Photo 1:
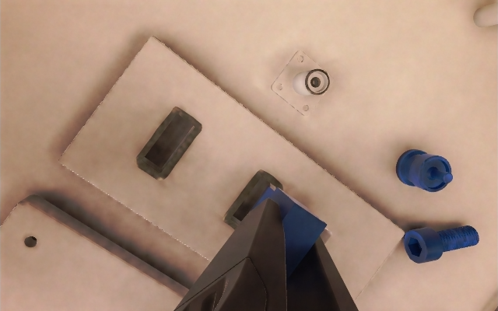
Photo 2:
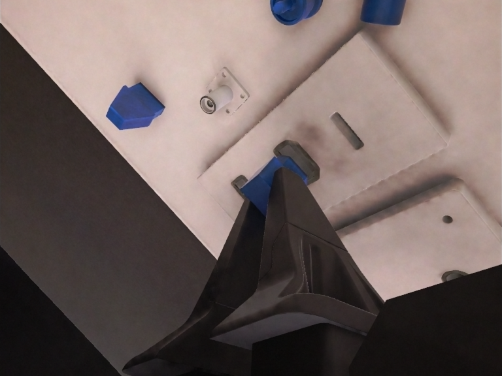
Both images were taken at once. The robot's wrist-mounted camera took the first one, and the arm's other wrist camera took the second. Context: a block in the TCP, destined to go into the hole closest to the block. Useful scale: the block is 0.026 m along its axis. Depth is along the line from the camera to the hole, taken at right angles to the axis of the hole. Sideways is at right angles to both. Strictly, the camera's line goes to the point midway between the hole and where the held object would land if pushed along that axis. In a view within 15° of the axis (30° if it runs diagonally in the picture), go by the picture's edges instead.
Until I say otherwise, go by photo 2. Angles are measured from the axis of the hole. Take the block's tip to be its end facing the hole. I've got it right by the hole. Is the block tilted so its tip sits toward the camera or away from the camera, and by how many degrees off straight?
Tip away from the camera, 4.9°

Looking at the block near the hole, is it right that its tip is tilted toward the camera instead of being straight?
No

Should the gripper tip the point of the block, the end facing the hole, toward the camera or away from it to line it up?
Toward the camera
